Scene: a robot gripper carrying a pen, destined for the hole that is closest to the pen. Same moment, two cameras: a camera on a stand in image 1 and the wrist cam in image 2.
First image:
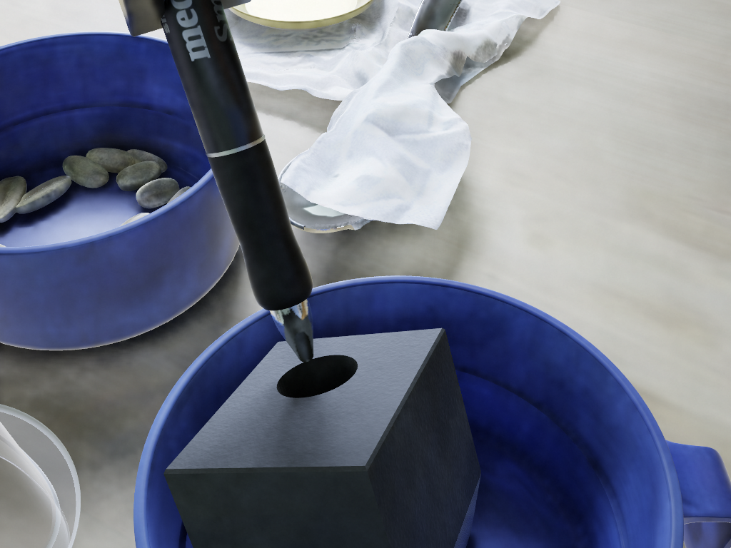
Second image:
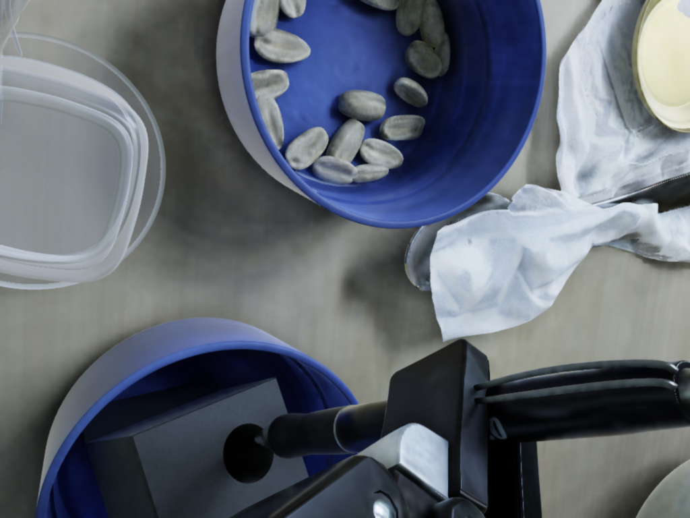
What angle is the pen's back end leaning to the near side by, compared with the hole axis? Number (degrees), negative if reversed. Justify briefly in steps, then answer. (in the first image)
Leading end at [307, 359]
50 mm back along its center line: [229, 127]
If it were straight, that would be at [233, 125]
The difference has a component of 0.5 px to the near side
At about 0.76 px/mm, that's 0.5 / 0.76 = 0.7 mm
Its back end leans asin(0.7 / 50) = 1° that way, so its leading end points to the far side
Answer: 1
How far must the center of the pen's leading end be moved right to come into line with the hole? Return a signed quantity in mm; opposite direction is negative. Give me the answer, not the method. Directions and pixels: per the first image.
0.9
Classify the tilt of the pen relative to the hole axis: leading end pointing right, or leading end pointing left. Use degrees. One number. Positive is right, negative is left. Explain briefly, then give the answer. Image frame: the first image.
Leading end at [307, 359]
50 mm back along its center line: [229, 127]
If it were straight, that would be at [233, 125]
The difference has a component of 3.8 px left
At about 5.39 px/mm, that's 3.8 / 5.39 = 0.7 mm
Its back end leans asin(0.7 / 50) = 1° that way, so its leading end points right
Answer: 1
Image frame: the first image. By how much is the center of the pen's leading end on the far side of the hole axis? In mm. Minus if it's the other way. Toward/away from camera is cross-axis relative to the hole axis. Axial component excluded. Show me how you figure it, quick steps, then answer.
The first image: leading end at [307, 359], hole at [317, 375]
The second image: leading end at [258, 439], hole at [249, 453]
Let g be the gap along the axis, d the offset away from the first image's camera, and s the offset to the right in the first image
s ≈ -0.9 mm
In the first image it looks 3.8 mm out along the axis: 0.91 g + 0.42 d = 3.8
In the second image it looks -3.7 mm across the axis (down is positive): -0.76 d + 0.65 s = -3.7
Solving: g = 2.3 mm, d = 4.1 mm
Answer: 4.1
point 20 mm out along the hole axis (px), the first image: [289, 286]
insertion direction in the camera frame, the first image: [0.25, 0.91, 0.34]
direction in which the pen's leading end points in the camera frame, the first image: [0.27, 0.90, 0.35]
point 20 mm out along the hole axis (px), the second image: [285, 450]
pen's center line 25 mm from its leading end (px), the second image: [304, 434]
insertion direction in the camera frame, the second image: [-0.61, 0.25, 0.75]
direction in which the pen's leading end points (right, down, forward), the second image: [-0.59, 0.25, 0.76]
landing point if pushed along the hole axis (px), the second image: [254, 439]
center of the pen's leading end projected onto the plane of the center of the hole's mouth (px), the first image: [310, 368]
